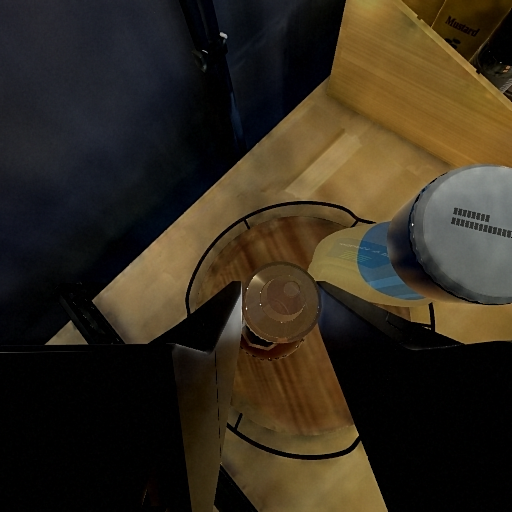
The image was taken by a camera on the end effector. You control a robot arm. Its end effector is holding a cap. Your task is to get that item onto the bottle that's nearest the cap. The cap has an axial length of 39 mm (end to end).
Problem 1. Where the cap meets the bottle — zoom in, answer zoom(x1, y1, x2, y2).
zoom(170, 210, 340, 380)
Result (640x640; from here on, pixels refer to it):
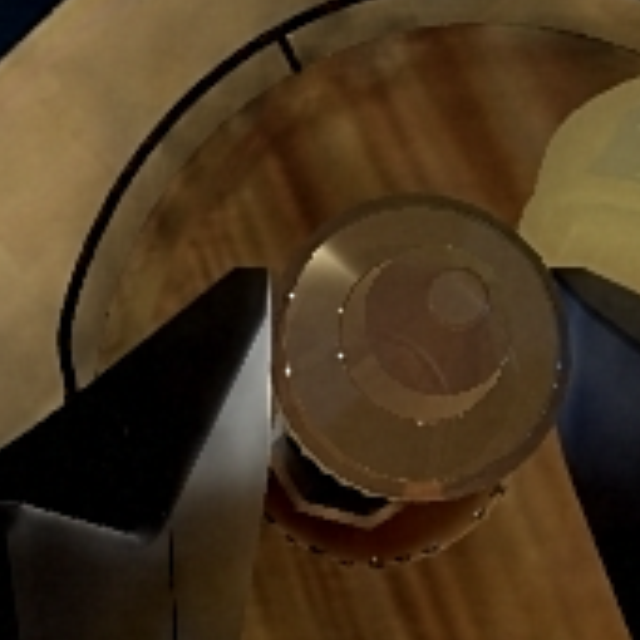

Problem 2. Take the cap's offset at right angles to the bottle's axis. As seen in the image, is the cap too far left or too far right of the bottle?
Too far right

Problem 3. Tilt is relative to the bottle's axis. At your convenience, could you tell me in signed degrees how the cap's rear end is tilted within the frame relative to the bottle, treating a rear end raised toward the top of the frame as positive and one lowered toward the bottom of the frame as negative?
+8°

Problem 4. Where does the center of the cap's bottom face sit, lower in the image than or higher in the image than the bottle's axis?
higher

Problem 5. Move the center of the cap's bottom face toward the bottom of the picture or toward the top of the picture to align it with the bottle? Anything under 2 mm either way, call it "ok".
down

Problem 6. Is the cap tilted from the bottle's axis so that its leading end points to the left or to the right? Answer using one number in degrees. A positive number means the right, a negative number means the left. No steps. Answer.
-8
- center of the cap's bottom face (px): [403, 358]
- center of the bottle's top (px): [352, 429]
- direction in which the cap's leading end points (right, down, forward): [-0.03, 0.30, 0.95]

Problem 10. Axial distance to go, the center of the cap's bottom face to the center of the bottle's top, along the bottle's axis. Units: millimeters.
Unclear from nearly end-on: roughly 15 to 29 mm. A look from the side would help.
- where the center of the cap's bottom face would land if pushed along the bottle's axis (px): [406, 355]
